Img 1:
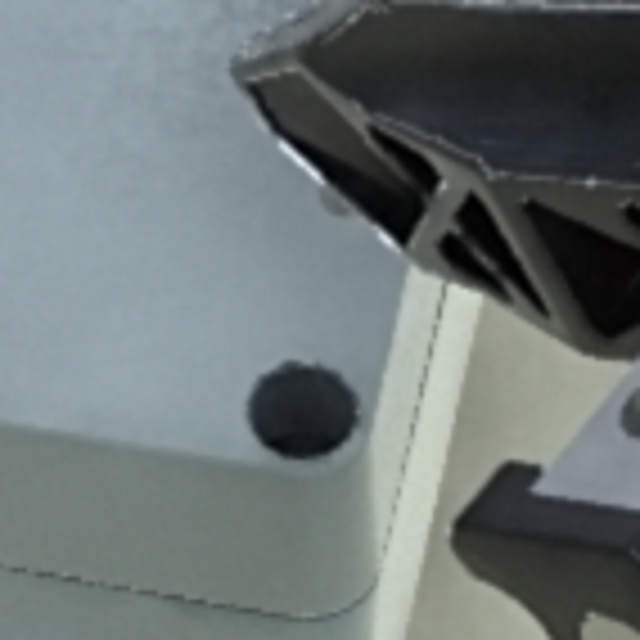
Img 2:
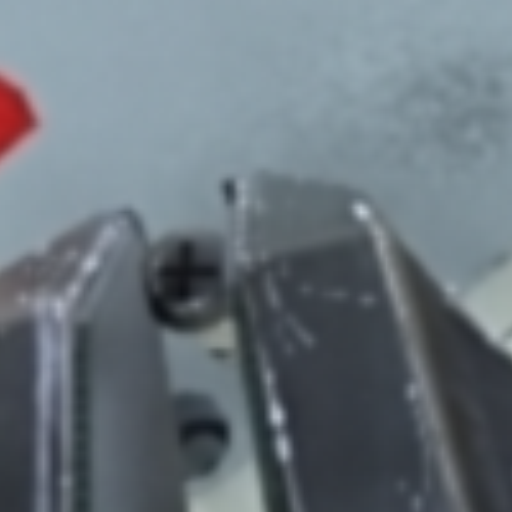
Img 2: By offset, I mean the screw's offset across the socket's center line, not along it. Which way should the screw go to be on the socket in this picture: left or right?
left
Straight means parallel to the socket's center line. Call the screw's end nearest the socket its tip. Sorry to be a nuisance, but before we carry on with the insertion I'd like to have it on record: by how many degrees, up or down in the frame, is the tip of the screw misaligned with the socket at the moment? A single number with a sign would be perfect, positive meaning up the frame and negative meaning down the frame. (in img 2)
+5°
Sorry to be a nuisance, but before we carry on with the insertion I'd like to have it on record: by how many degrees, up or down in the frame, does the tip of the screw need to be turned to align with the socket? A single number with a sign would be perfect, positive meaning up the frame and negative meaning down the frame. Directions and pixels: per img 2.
-5°
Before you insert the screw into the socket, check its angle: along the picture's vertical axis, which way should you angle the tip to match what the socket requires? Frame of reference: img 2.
Down
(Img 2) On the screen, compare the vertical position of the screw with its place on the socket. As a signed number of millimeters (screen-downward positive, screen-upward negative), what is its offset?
-3.2 mm
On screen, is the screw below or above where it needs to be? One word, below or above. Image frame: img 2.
above
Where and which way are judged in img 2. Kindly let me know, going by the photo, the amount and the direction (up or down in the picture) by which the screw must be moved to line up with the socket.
Down, 3.2 mm
